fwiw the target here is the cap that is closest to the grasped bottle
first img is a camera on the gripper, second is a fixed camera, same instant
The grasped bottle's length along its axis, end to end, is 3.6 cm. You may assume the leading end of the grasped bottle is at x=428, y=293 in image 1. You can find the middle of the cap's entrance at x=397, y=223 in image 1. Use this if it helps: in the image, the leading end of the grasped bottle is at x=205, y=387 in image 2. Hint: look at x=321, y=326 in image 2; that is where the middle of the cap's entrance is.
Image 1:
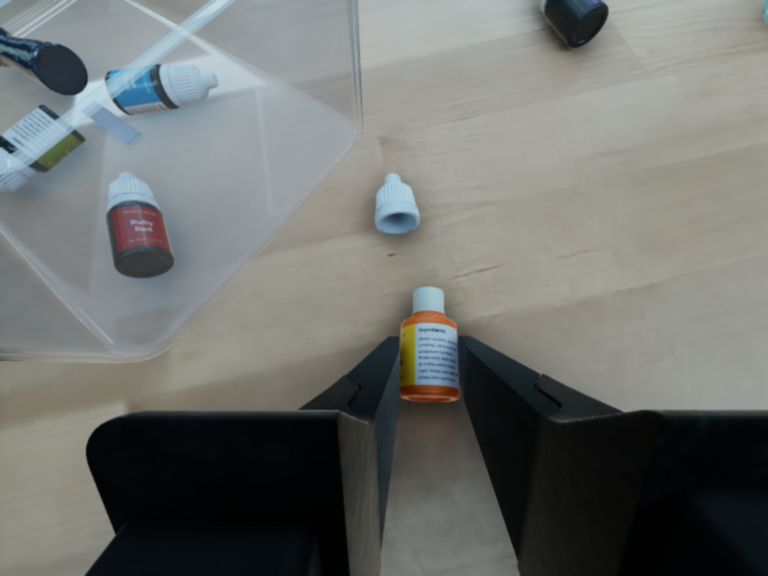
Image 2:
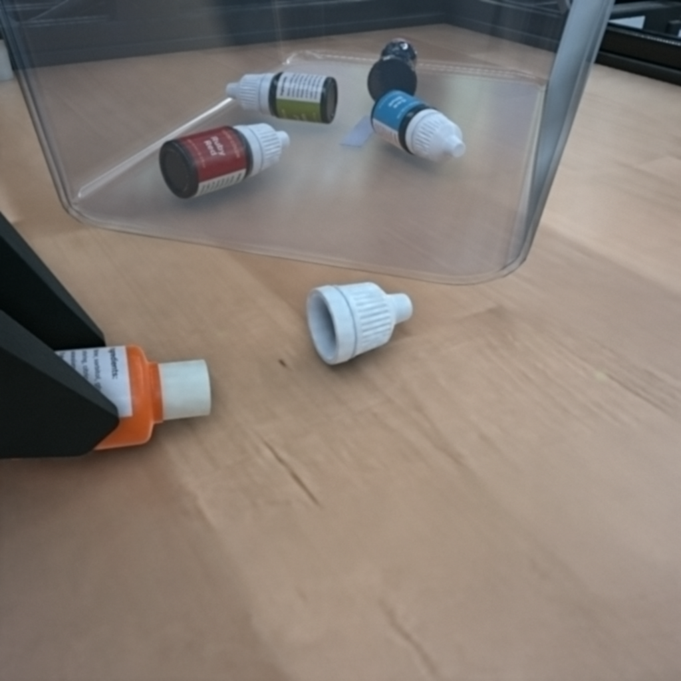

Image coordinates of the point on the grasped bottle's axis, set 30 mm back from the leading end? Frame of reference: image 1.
x=428, y=379
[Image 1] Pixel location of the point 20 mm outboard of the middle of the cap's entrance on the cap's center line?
x=403, y=271
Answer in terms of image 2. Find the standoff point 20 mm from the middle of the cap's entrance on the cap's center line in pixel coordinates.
x=234, y=348
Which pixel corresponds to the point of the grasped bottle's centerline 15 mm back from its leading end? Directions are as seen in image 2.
x=126, y=395
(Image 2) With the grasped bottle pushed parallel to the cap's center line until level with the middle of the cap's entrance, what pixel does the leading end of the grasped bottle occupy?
x=337, y=352
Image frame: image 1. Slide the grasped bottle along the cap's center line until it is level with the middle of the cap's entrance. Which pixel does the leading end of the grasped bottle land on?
x=418, y=223
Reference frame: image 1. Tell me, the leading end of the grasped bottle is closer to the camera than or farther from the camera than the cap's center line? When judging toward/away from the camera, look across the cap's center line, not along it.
farther
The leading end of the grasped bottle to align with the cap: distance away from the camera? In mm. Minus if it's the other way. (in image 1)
-2
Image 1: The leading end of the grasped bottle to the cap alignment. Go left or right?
left
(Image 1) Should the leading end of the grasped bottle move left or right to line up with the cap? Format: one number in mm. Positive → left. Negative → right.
+8
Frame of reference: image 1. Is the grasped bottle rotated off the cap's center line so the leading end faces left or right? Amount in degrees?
right, 7 degrees
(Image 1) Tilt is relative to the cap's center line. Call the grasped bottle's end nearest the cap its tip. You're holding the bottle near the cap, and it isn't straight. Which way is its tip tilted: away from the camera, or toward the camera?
away
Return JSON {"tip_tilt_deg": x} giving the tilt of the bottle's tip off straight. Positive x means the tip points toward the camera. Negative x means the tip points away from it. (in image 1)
{"tip_tilt_deg": -6}
